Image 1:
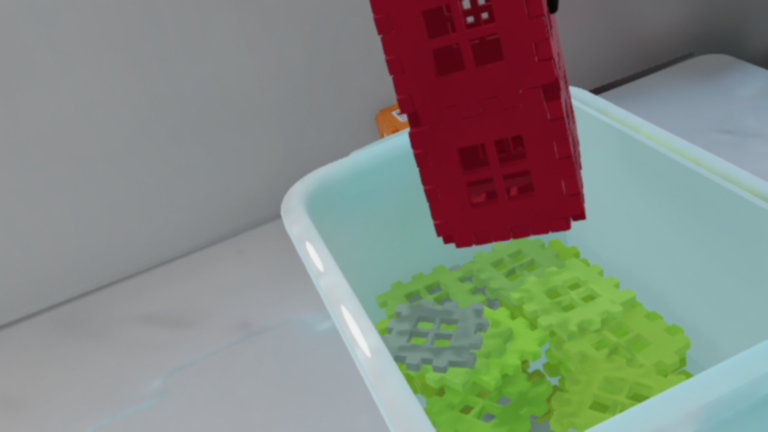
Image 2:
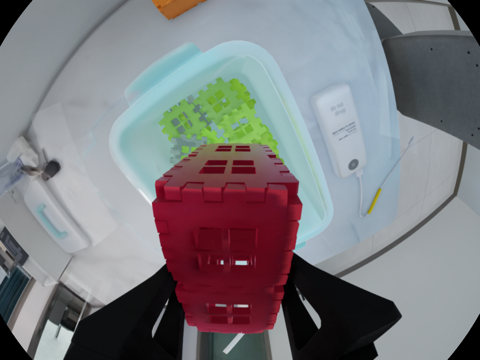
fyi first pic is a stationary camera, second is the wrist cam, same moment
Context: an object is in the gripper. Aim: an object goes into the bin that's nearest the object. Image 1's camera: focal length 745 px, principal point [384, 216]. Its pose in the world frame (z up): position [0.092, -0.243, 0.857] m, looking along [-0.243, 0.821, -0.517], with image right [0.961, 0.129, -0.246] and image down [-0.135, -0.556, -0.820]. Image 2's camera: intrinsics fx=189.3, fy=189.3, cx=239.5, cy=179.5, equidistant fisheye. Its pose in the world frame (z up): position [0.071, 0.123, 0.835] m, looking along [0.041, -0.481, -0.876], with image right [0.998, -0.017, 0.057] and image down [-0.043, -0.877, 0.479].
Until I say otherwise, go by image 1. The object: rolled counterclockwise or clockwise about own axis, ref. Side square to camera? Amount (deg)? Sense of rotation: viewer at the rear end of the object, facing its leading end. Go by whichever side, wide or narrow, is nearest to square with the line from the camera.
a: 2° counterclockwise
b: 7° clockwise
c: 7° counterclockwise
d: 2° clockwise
b
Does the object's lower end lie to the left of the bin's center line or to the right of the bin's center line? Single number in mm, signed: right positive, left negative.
+1.5
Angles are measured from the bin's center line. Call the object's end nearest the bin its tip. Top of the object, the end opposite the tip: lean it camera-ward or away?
Camera-ward
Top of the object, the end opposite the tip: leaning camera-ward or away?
Away
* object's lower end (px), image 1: [517, 186]
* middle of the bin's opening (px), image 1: [520, 219]
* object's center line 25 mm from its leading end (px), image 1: [504, 130]
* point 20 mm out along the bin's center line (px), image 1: [513, 179]
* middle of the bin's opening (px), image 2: [232, 189]
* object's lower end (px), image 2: [234, 198]
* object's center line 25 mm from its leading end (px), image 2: [233, 211]
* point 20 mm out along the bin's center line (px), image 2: [233, 201]
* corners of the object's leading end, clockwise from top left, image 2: [203, 143], [266, 143], [260, 242], [209, 241]
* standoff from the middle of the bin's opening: 16.5 mm
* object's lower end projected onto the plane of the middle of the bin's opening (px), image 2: [234, 189]
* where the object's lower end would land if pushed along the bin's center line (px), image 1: [523, 218]
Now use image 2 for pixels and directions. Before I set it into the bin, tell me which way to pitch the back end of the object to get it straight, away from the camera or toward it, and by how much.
Away from the camera by 10°
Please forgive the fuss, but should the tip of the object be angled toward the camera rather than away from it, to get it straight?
Yes
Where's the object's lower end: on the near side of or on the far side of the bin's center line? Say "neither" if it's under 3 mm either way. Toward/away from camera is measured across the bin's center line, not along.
neither
